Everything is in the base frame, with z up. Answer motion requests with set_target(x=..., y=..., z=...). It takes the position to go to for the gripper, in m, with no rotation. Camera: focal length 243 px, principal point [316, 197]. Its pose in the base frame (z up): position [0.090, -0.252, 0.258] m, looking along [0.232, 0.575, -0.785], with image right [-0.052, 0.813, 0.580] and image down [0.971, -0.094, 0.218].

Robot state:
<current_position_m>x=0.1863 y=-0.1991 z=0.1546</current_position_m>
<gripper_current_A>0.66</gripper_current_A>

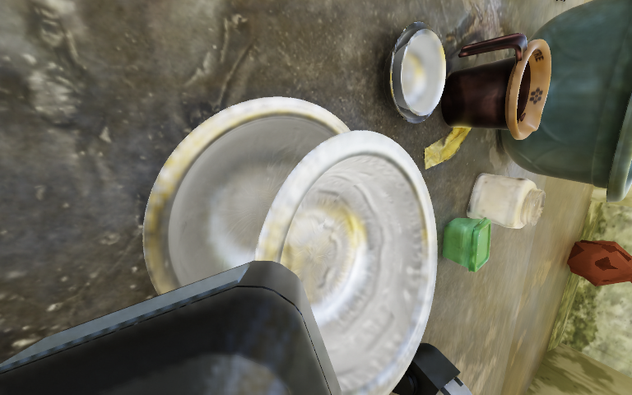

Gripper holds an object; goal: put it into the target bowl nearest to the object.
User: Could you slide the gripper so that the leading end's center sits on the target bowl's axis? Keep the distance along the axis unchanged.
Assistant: set_target(x=0.1722, y=-0.2025, z=0.1546)
